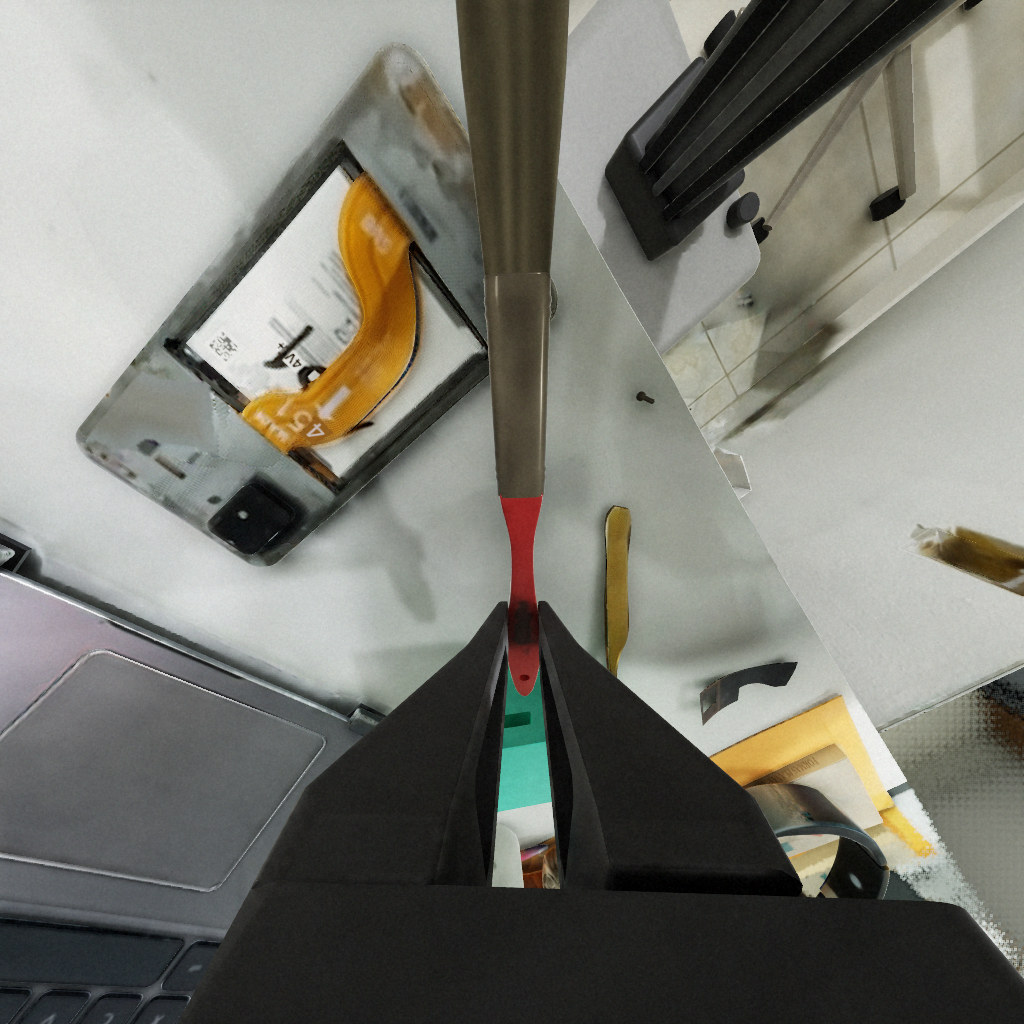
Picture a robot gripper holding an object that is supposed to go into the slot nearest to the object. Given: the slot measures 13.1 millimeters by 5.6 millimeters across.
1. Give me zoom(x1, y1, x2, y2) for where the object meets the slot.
zoom(420, 550, 600, 730)
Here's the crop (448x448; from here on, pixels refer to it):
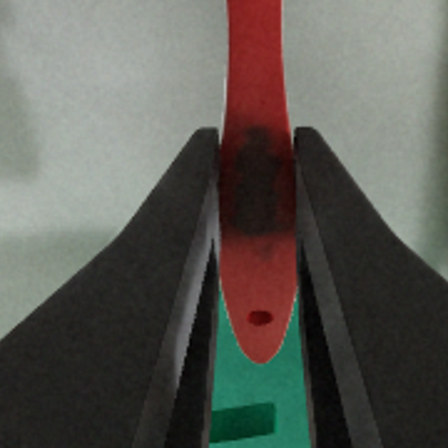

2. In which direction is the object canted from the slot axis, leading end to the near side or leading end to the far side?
far side

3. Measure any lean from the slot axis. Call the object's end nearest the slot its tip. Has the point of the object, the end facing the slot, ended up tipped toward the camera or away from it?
Away from it

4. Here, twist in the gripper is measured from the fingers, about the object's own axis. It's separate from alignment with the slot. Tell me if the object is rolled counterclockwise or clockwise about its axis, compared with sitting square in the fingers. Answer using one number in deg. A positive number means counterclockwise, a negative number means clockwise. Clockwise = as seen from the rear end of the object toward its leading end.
+2

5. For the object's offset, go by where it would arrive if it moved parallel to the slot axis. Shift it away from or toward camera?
Toward

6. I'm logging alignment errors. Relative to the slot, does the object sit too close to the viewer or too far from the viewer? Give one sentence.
It sits too far from the viewer.

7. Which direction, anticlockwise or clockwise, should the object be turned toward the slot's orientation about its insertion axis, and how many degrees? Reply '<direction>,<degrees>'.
anticlockwise,8

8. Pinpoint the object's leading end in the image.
[260, 351]

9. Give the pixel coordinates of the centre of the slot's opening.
[241, 422]

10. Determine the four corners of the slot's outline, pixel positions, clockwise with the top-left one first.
[203, 412], [274, 401], [280, 432], [206, 444]

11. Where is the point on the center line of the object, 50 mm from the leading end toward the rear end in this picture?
[256, 153]

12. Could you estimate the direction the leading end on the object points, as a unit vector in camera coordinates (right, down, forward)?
[0.03, 0.85, 0.52]

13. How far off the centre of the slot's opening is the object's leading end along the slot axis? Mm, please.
16.5 mm

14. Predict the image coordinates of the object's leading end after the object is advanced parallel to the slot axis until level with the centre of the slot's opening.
[261, 412]

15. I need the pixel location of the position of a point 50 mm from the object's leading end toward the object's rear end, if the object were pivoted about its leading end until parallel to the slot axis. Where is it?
[255, 119]
